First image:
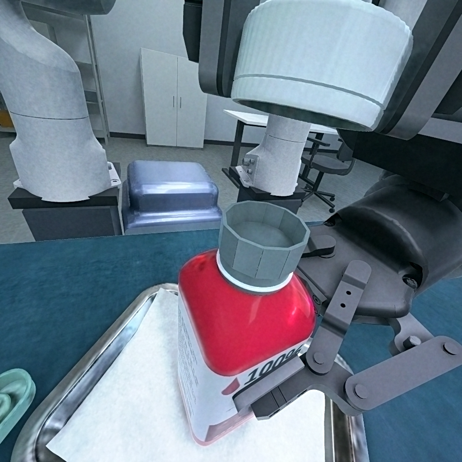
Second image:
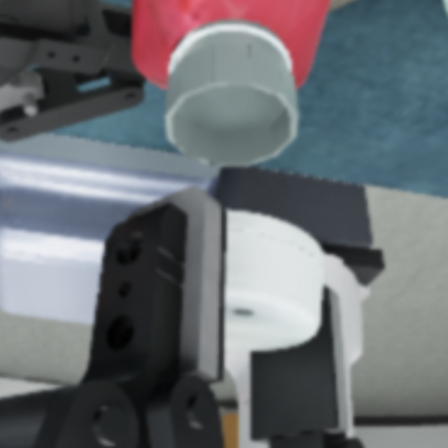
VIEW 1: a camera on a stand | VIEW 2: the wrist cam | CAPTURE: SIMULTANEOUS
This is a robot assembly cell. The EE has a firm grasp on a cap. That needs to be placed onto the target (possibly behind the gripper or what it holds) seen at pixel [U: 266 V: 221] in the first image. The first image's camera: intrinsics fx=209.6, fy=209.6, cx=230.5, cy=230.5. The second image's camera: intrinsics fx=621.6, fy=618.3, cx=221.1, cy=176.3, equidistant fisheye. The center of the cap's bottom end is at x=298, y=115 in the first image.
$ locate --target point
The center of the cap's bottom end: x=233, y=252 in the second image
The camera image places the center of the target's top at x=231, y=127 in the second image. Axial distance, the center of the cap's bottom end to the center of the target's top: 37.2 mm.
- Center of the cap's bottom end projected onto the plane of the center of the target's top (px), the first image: x=266, y=221

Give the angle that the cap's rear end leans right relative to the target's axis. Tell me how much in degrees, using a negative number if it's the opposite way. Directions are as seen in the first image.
1
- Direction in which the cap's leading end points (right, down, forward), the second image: [0.11, -0.85, 0.52]
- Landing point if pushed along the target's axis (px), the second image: x=232, y=127
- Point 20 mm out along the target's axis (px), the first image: x=280, y=172

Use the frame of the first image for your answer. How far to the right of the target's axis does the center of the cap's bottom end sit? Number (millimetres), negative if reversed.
0
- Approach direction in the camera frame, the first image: [-0.16, 0.81, 0.56]

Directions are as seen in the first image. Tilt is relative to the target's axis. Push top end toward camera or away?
toward

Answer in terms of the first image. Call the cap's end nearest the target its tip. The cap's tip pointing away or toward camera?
toward

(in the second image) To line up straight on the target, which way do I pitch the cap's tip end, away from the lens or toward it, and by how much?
Away from the lens, 4°

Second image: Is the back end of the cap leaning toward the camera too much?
No
